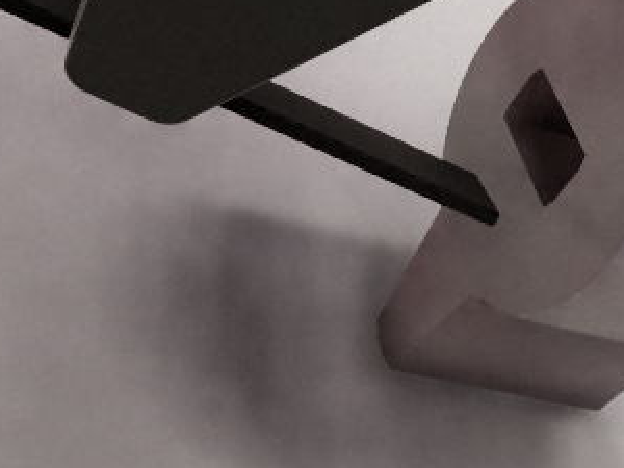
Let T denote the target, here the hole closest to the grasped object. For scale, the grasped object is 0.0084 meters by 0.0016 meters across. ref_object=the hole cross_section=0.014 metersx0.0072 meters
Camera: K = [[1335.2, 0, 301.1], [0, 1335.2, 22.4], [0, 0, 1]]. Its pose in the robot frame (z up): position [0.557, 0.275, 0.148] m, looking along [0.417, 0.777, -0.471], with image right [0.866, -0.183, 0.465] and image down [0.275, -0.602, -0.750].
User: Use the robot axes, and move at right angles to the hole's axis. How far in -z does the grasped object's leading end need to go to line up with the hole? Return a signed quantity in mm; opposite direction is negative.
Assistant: -6
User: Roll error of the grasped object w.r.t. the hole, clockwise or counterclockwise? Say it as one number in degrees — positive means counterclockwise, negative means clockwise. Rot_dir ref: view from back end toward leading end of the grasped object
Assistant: +15
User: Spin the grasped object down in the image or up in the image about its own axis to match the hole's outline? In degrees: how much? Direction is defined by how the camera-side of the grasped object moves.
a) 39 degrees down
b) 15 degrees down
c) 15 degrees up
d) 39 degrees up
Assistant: b
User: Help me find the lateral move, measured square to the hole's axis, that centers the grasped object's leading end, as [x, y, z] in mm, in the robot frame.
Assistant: [0.0, 5.0, 5.8]
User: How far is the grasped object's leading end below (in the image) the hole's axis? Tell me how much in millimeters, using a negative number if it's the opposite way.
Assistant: +8
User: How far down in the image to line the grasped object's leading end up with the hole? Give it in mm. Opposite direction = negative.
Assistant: -8
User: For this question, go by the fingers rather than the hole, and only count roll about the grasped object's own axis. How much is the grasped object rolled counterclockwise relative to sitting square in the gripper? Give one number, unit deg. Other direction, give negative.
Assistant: +13
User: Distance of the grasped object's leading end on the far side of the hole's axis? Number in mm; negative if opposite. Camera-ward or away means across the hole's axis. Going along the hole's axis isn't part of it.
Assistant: -1
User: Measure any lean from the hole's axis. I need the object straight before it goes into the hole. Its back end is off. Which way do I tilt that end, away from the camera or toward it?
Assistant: Toward the camera.
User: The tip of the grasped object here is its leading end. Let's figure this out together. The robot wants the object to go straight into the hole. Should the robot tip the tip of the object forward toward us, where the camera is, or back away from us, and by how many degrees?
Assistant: Back away from us, 6 degrees.
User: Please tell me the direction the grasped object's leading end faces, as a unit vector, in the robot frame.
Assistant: [0.98, -0.17, -0.05]
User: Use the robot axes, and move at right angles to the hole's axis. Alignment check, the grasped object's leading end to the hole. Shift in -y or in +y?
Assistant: +y
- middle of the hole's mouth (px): [542, 135]
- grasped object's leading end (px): [485, 201]
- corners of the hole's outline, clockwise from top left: [540, 63], [587, 159], [545, 211], [502, 114]
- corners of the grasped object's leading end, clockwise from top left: [477, 174], [503, 215], [494, 229], [469, 187]
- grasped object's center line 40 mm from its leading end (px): [109, 32]
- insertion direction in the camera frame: [0.87, 0.27, 0.42]
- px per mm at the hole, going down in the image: 10.1
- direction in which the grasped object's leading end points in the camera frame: [0.86, 0.41, 0.30]
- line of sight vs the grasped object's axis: 62 degrees
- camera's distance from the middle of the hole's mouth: 13.4 cm
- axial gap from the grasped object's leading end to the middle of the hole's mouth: 5 mm
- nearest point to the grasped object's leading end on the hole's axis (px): [502, 123]
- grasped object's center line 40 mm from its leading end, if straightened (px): [99, 96]
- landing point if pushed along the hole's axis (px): [526, 212]
